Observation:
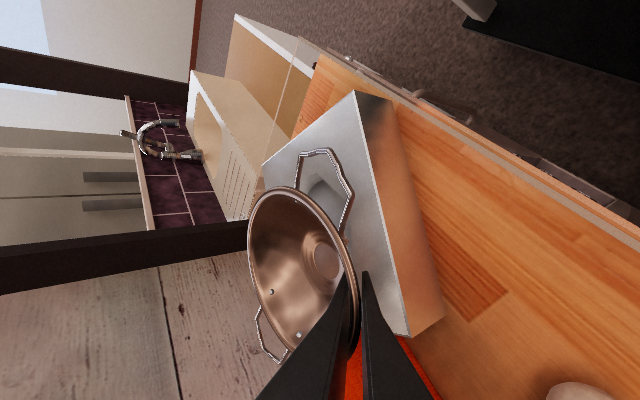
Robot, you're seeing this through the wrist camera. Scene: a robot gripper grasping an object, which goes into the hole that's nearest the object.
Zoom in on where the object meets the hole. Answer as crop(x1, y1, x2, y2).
crop(190, 30, 560, 400)
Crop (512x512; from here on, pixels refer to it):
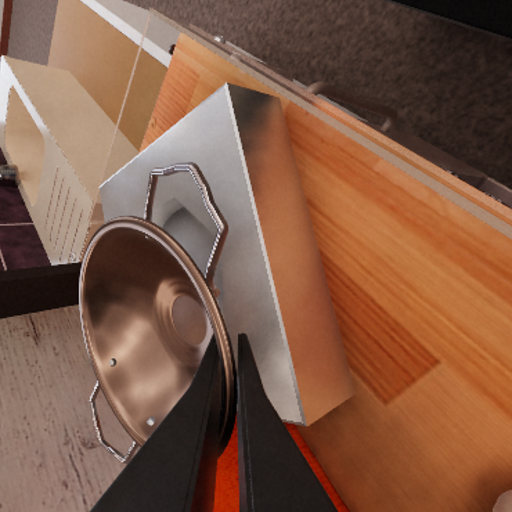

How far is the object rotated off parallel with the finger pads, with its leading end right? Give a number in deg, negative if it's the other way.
39

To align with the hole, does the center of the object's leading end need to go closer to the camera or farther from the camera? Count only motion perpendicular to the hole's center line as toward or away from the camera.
Farther

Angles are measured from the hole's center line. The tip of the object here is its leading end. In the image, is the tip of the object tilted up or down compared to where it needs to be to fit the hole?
up

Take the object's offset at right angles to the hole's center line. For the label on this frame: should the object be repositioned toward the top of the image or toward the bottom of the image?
Top

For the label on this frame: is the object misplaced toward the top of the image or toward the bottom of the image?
Bottom

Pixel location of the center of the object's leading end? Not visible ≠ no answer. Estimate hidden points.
(190, 319)

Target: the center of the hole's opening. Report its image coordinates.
(168, 282)

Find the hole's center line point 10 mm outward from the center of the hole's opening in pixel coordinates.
(153, 285)

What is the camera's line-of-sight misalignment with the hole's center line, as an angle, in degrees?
54

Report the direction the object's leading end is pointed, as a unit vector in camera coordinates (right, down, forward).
[0.76, -0.15, 0.64]

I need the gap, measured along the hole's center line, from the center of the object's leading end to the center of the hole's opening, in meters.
0.0151

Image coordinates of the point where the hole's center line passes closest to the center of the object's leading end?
(145, 286)

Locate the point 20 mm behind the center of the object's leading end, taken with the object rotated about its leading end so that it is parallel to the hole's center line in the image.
(154, 329)

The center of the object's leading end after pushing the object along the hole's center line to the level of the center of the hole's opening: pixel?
(214, 313)
